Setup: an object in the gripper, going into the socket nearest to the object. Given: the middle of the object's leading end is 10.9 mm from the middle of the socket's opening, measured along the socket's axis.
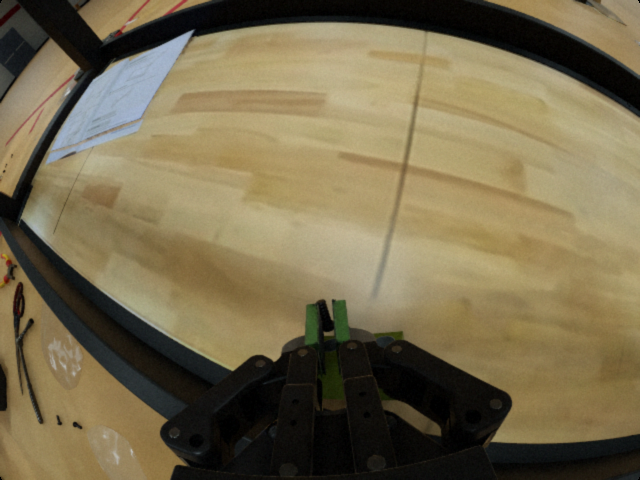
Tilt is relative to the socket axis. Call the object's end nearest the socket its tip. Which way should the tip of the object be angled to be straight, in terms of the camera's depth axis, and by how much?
Away from the camera, 5°

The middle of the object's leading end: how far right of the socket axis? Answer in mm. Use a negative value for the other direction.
2.1

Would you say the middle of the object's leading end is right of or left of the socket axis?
Right
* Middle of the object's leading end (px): (329, 329)
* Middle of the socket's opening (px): (330, 345)
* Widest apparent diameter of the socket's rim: 21 px
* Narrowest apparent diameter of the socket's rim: 11 px
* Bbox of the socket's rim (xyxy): [321, 339, 340, 351]
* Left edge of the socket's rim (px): (320, 348)
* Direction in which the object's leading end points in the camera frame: [0.28, 0.95, 0.14]
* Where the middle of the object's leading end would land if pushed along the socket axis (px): (334, 343)
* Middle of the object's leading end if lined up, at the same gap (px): (326, 331)
